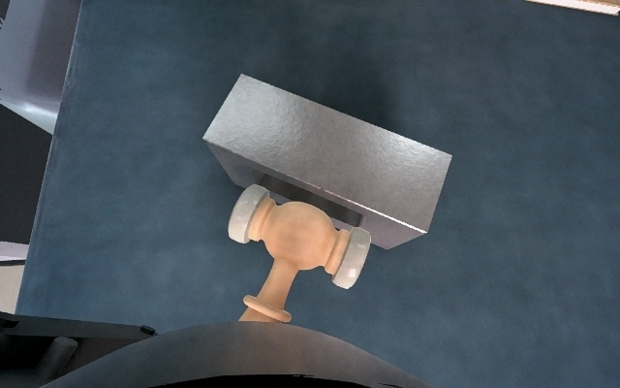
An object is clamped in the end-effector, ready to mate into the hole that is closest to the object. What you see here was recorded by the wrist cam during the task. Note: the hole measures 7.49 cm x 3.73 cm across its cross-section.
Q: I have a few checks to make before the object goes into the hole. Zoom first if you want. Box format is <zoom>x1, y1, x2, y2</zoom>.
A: <zoom>210, 108, 490, 388</zoom>
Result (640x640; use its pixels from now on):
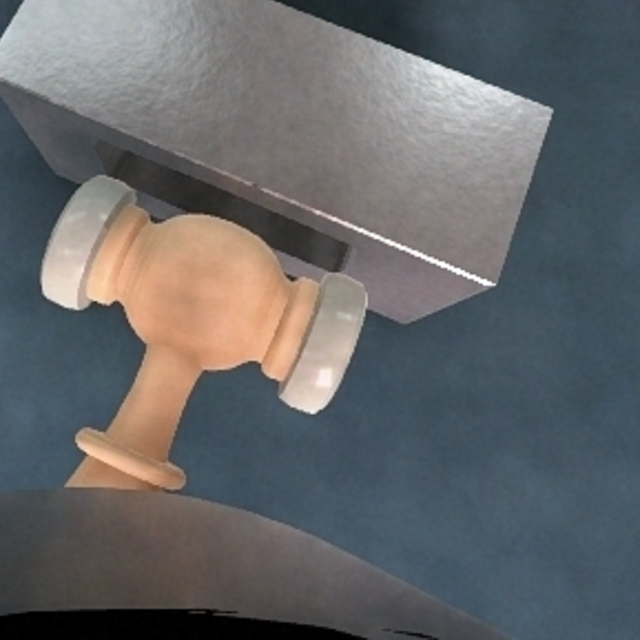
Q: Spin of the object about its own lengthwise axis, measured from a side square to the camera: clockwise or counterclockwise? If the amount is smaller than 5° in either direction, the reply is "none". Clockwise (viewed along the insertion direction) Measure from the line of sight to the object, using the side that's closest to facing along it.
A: none
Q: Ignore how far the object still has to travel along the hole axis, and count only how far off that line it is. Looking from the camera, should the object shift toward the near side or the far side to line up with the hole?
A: Far side
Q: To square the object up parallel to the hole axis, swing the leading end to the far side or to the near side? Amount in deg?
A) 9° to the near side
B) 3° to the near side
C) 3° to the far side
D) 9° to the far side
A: B
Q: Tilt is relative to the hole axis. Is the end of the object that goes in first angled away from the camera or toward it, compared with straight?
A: away
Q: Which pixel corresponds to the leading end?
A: [231, 225]
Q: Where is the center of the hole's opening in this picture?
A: [221, 209]
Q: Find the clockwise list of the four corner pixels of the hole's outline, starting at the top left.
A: [86, 132], [363, 249], [337, 276], [108, 178]
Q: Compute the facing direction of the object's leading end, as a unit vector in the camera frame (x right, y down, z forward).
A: [0.39, -0.87, 0.32]
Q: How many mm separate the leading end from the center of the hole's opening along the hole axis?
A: 6.0 mm
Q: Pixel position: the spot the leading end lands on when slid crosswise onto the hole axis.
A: [212, 229]
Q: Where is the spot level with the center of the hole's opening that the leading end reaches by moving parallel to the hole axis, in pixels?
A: [241, 205]
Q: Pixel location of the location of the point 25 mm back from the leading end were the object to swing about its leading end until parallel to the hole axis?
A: [190, 316]
